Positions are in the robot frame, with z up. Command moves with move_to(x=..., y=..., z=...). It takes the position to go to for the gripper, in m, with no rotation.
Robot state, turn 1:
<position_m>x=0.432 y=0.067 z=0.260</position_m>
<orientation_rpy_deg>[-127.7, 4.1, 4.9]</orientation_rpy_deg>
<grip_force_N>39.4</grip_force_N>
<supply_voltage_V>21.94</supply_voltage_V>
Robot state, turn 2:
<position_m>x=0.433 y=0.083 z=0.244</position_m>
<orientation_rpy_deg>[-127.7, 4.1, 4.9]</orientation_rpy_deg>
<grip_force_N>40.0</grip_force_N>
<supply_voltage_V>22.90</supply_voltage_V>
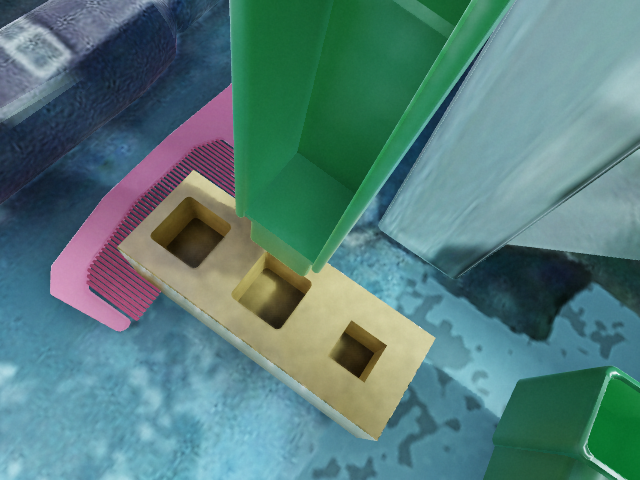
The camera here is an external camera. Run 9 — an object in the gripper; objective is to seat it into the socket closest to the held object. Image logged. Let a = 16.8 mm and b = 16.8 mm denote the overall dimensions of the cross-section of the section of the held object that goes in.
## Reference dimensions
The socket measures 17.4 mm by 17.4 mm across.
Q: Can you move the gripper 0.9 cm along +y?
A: move_to(x=0.433, y=0.092, z=0.244)
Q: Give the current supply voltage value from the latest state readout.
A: 22.90 V
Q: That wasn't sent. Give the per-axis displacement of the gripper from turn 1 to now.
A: x=0.001 y=0.016 z=-0.016
